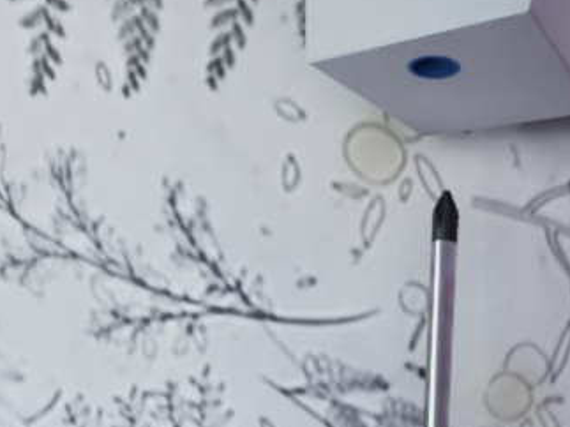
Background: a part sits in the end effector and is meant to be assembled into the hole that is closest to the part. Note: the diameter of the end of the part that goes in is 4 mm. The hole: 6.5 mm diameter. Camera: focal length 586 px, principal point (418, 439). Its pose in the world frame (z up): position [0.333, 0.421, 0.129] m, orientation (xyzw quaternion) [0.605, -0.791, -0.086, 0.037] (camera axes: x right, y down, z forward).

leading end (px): (446, 191)
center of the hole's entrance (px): (434, 67)
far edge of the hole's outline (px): (434, 77)
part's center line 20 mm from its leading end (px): (440, 326)
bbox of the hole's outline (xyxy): [412, 57, 455, 77]
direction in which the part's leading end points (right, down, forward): [0.05, -1.00, -0.06]
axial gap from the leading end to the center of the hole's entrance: 18 mm
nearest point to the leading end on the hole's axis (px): (430, 197)
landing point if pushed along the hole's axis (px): (451, 55)
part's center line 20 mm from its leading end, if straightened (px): (441, 327)
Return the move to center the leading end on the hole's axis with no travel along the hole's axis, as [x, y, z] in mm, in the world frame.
[0.8, 2.5, -4.2]
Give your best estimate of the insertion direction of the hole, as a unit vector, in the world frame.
[0.96, -0.29, 0.00]
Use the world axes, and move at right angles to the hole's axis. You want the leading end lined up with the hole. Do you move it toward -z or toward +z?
-z
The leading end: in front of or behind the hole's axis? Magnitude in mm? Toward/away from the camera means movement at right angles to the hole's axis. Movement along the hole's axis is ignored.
4 mm in front
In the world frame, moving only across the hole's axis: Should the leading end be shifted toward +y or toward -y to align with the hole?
+y
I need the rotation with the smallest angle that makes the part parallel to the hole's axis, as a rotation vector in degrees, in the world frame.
[-2, -7, 1]
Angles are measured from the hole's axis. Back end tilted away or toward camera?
toward
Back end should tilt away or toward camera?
away
